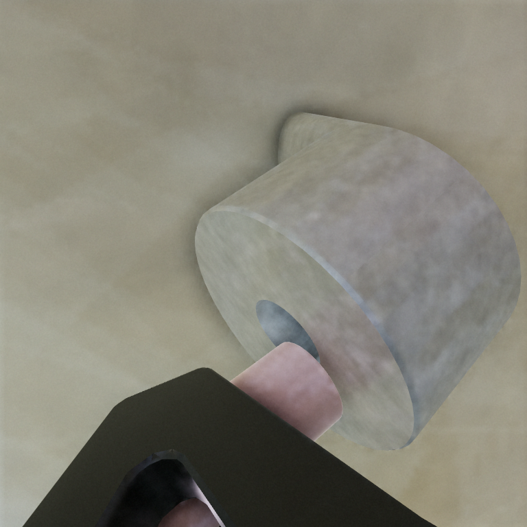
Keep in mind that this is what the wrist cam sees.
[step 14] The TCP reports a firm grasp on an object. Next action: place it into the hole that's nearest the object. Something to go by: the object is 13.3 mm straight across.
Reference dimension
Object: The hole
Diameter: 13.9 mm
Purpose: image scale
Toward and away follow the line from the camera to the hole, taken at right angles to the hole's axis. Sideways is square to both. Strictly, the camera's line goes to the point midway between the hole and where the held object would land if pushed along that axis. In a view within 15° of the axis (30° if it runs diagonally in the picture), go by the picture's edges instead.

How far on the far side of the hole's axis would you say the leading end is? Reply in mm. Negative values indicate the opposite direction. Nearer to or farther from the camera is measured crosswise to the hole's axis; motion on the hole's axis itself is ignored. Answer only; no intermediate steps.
-2

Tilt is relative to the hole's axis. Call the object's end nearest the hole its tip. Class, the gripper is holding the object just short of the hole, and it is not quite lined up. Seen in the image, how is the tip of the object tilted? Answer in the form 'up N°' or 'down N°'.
down 5°
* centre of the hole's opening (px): (286, 335)
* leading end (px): (311, 378)
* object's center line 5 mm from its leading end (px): (285, 399)
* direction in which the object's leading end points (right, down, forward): [0.78, -0.48, 0.40]
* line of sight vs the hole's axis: 68 deg
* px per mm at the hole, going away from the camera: 2.4
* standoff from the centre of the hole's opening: 2 mm
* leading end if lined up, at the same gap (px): (275, 345)
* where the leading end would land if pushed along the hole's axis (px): (322, 367)
